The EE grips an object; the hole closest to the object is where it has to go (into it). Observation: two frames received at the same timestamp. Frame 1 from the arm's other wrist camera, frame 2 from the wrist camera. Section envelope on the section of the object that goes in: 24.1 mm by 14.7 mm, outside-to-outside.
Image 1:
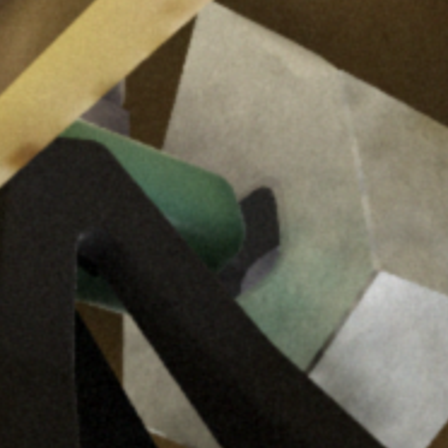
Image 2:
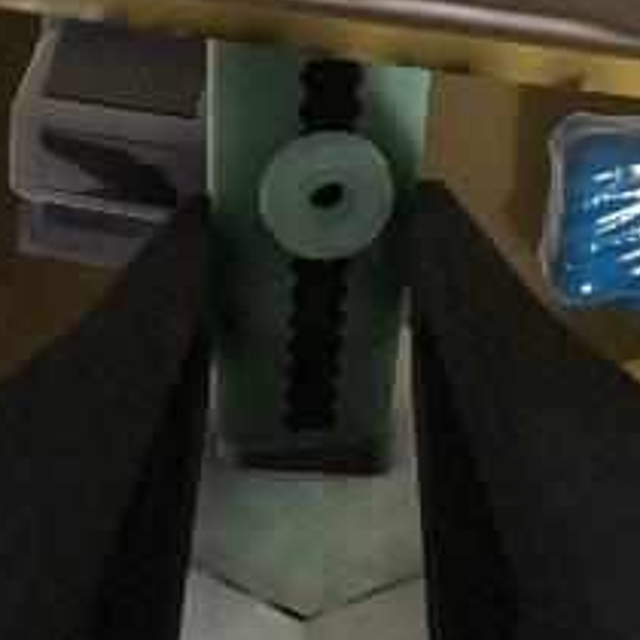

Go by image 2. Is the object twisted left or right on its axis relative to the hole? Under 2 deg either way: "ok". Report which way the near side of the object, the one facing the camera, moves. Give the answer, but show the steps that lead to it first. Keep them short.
Across its leading end, its midline runs from (220, 432) to (371, 419)
Matched to the hole, that would run from (220, 422) to (373, 429)
So it's rolled about 12° right
Answer: right

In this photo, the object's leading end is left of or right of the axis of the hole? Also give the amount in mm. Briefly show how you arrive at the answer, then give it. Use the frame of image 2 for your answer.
Leading end at (297, 426), hole at (308, 439)
Gap along the axis ≈ 2.0 mm
Pushed straight in, it lands at (296, 437)
Its miss has a component of 12.7 px left
Scale that way ≈ 7.26 px/mm
Offset = 12.7 / 7.26 = 1.7 mm
Answer: 1.7 mm left

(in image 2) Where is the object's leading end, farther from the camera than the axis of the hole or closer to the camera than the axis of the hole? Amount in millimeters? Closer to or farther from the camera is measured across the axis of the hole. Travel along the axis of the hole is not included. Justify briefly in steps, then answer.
Image 2: leading end at (297, 426), hole at (308, 439)
Image 1: leading end at (207, 257), hole at (224, 258)
Let g be the gap along the axis, d the offset away from image 2's camera, and s the offset to the right in image 2
s ≈ -1.7 mm
In image 2 it looks 1.7 mm out along the axis: 0.76 g + 0.65 d + 0.01 s = 1.7
In image 1 it looks 0.8 mm across the axis (down is positive): -0.8 d - 0.6 s = 0.8
Solving: g = 2.0 mm, d = 0.3 mm
Answer: 0.3 mm farther

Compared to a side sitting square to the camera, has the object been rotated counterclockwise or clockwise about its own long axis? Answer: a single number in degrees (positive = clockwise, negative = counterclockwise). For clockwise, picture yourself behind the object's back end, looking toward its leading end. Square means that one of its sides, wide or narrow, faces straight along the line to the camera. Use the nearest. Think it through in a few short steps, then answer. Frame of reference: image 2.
Across its leading end, its midline runs from (220, 432) to (371, 419)
Square to the camera, that would run from (220, 421) to (373, 430)
So it's rolled about 13° counterclockwise
Answer: -13
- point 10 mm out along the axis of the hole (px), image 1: (170, 239)
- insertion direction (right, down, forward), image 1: [0.87, 0.33, 0.37]
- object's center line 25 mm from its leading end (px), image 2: (306, 274)
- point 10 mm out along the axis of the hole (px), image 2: (313, 384)
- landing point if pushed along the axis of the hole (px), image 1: (217, 261)

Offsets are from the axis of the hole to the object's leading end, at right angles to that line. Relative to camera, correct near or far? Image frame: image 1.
Near

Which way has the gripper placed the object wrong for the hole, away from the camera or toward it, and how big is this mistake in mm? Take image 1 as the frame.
Away from the camera, 1.6 mm.
